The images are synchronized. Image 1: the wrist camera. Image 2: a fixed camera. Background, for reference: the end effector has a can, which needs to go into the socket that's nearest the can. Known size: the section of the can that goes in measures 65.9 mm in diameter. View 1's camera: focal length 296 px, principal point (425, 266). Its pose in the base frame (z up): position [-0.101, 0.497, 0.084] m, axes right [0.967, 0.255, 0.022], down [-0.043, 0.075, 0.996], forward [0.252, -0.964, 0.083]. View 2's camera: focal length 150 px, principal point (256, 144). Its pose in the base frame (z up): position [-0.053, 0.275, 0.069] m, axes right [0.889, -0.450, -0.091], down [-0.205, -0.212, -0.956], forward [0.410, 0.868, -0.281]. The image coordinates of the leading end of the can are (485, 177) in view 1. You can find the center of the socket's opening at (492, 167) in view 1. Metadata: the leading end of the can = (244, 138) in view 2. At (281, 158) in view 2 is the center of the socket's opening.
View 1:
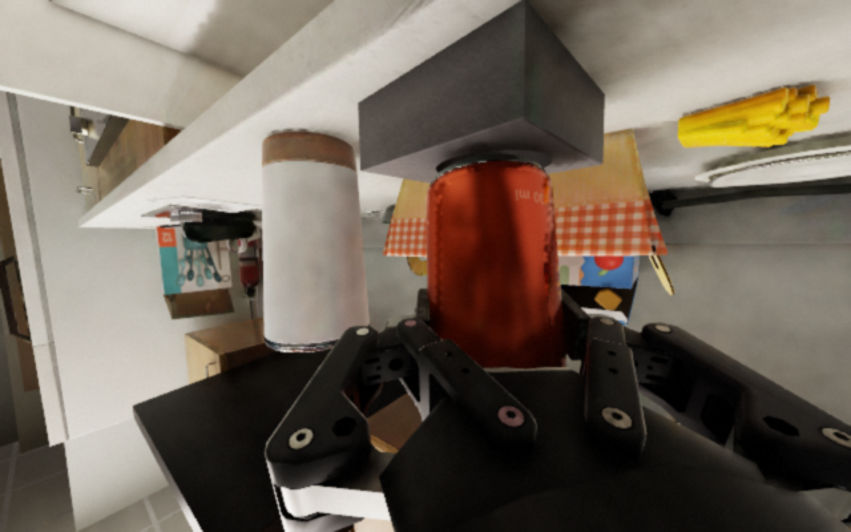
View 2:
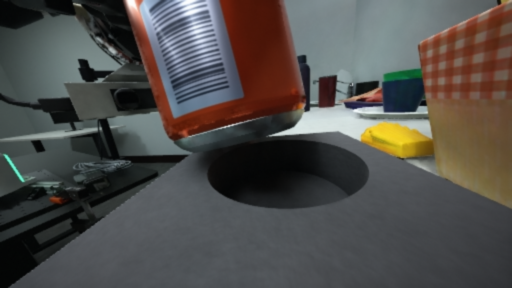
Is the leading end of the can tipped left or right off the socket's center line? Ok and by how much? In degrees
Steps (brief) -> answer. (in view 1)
Leading end at (485, 177)
50 mm back along its center line: (490, 267)
If it were straight, that would be at (486, 268)
The difference has a component of 4.1 px right
At about 1.88 px/mm, that's 4.1 / 1.88 = 2.2 mm
Its back end leans asin(2.2 / 50) = 3° that way, so its leading end points left
So: 3° left

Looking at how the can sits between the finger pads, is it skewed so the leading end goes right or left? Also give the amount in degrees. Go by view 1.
1° left

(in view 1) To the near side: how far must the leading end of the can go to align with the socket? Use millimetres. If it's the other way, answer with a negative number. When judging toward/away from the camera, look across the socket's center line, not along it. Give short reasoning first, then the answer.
View 1: leading end at (485, 177), socket at (492, 167)
View 2: leading end at (244, 138), socket at (281, 158)
Let g be the gap along the axis, d the offset away from view 1's camera, and s the offset to the right in view 1
s ≈ -3.6 mm
In view 1 it looks 5.2 mm out along the axis: 0.97 g + 0.23 d = 5.2
In view 2 it looks -17.8 mm across the axis (right is positive): 0.88 d + 0.47 s = -17.8
Solving: g = 9.7 mm, d = -18.3 mm
So: -18.3

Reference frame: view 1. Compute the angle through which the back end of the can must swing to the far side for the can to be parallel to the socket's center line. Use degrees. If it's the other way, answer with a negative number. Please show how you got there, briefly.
If it were straight, the can would be seen about 79° from end-on
It's seen about 65° from end-on
Its back end leans 79 - 65 = 14° to the near side, so its leading end points to the far side
So: 14

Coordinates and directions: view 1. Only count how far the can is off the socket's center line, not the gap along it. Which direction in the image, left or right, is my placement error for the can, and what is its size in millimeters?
Left, 3.6 mm
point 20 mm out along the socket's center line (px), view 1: (492, 200)
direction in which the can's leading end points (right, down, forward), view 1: [-0.02, -0.99, 0.15]
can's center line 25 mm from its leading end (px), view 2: (231, 89)
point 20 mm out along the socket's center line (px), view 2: (278, 116)
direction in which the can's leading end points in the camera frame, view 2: [0.25, 0.96, 0.11]
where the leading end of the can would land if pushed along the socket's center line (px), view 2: (246, 155)
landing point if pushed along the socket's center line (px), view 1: (485, 159)

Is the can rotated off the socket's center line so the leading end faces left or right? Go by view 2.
right

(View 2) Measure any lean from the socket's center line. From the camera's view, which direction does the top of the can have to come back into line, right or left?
Right

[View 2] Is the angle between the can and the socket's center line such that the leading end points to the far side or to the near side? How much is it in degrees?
10° to the near side

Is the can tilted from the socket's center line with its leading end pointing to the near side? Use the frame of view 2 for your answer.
yes

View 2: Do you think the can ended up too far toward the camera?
No

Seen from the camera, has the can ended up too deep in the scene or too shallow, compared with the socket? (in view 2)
Too deep
